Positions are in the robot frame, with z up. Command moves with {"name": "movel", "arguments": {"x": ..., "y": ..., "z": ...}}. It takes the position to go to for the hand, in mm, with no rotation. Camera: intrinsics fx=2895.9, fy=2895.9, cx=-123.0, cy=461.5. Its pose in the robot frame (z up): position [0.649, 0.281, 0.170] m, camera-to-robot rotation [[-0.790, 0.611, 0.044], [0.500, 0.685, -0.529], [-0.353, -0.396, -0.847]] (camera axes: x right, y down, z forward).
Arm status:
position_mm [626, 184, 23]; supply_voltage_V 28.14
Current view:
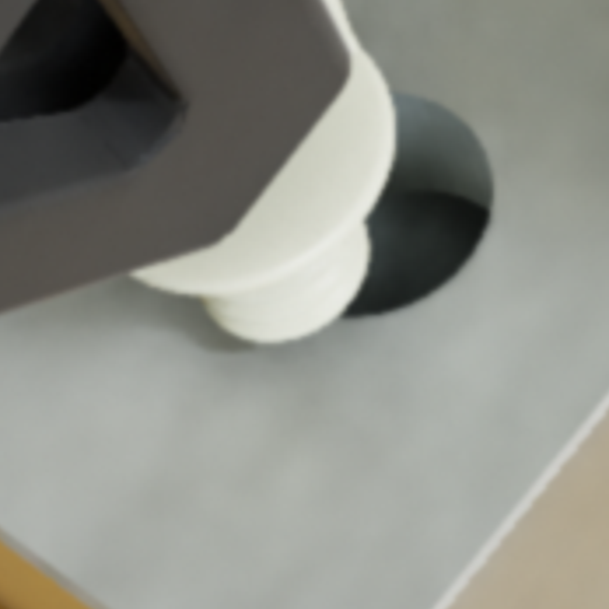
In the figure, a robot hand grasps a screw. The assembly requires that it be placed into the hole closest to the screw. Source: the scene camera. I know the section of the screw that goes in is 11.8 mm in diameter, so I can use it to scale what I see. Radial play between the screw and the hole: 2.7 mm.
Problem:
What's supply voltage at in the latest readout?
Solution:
28.14 V
